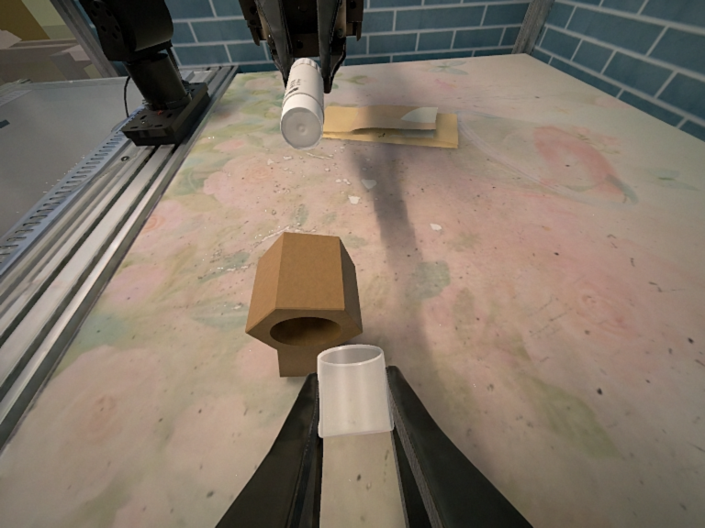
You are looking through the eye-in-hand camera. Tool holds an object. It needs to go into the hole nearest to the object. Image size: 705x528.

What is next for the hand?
Swing the object's tail end 2° toward the camera, pivoting on its leading end. Move the object 18 mm left and 7 mm away from the camera. Then push it straight in.
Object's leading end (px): (350, 355)
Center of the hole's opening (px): (306, 333)
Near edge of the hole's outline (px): (303, 317)
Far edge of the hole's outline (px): (309, 345)
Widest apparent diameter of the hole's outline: 73 px
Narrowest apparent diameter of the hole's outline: 29 px
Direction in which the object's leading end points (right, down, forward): [-0.08, -0.81, 0.59]
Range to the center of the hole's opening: 11.4 cm
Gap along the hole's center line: 13 mm
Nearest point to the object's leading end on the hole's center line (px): (306, 364)
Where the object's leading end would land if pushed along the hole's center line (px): (347, 323)
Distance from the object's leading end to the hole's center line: 19 mm
